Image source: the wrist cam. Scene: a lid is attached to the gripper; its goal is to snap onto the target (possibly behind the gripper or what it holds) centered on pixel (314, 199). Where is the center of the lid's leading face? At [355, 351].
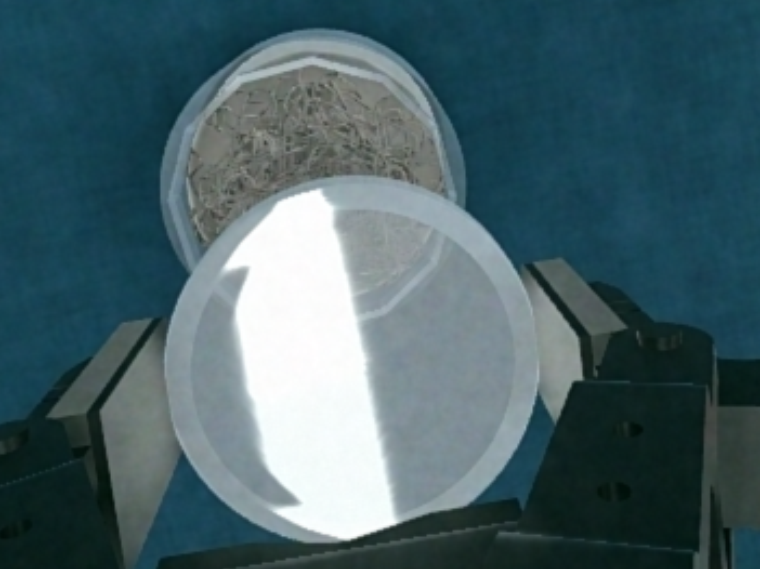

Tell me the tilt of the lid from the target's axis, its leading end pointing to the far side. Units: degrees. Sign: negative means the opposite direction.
5.1
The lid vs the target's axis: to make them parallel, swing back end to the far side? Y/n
yes
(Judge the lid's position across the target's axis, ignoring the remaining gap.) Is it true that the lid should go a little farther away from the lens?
No
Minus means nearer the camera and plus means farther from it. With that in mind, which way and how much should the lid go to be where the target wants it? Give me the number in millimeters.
-19.8 mm
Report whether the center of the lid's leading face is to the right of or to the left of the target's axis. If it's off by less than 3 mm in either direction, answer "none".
right
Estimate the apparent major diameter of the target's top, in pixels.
287 px
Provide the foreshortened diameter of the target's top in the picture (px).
271 px
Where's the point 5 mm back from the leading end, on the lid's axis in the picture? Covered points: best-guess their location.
[355, 363]
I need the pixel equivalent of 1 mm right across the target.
5.4
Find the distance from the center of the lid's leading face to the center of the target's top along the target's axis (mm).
20.5 mm
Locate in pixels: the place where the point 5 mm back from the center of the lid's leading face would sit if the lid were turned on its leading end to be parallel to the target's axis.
[355, 366]
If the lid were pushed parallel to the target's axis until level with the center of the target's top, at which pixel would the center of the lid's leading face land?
[355, 301]
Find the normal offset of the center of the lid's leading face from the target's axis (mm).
21.8 mm
